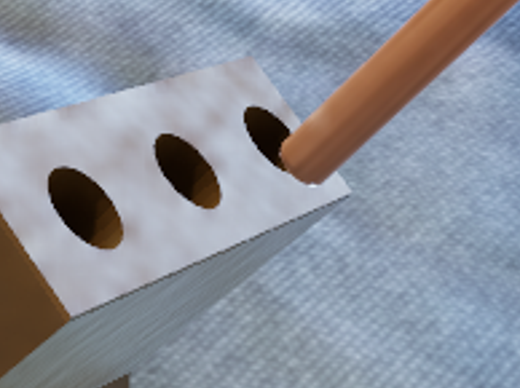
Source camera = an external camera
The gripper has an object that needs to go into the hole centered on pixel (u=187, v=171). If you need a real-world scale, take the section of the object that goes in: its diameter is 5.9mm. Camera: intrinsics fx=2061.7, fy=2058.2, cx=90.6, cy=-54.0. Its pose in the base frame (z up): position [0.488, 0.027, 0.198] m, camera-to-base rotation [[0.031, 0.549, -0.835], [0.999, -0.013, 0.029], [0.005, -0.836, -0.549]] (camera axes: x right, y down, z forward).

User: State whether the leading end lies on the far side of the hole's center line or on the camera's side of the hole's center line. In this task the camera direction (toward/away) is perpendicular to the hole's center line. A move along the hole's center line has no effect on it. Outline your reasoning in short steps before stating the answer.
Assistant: Leading end at (294, 171), hole at (187, 171)
Gap along the axis ≈ 11.8 mm
Pushed straight in, it lands at (214, 236)
Its miss has a component of 21.7 px towards the camera
Scale that way ≈ 4.57 px/mm
Offset = 21.7 / 4.57 = 4.7 mm
=> camera's side

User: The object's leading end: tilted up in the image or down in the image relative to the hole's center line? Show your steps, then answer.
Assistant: Leading end at (294, 171)
20 mm back along its center line: (435, 36)
If it were straight, that would be at (439, 52)
The difference has a component of 13.8 px up in the image
At about 10.43 px/mm, that's 13.8 / 10.43 = 1.3 mm
Its back end leans asin(1.3 / 20) = 4° that way, so its leading end points down in the image
=> down

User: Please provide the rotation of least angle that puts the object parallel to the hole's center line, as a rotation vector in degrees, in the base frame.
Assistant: [1, 7, -6]

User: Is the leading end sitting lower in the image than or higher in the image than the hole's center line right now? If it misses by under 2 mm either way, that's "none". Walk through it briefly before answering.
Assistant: Leading end at (294, 171), hole at (187, 171)
Gap along the axis ≈ 11.8 mm
Pushed straight in, it lands at (214, 236)
Its miss has a component of 67.2 px down in the image
Scale that way ≈ 9.68 px/mm
Offset = 67.2 / 9.68 = 6.9 mm
=> lower

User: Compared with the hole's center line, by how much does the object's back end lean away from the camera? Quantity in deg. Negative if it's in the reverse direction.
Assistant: 8

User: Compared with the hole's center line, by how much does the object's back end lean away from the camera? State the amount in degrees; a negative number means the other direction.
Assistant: 8

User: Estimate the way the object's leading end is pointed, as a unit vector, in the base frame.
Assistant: [0.11, -0.66, -0.74]

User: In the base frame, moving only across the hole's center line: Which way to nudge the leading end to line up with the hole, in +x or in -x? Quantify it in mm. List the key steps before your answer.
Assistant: Move down in the image ≈ -6.9 mm, along [0.55, 0.62, -0.56]
Move away from the camera ≈ 4.7 mm, along [-0.84, 0.44, -0.32]
x: -6.9 × 0.55 + 4.7 × -0.84 = -7.7 mm
=> -x, 7.7 mm

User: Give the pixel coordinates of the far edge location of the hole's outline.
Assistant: (204, 157)

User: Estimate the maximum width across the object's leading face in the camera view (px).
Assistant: 58 px

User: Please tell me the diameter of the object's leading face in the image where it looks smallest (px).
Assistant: 18 px

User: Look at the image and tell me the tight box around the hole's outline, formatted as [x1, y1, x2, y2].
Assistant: [153, 133, 221, 209]

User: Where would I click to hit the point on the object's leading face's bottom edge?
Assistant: (314, 191)

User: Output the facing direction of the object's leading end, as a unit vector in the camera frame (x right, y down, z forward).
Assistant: [-0.66, 0.69, 0.30]
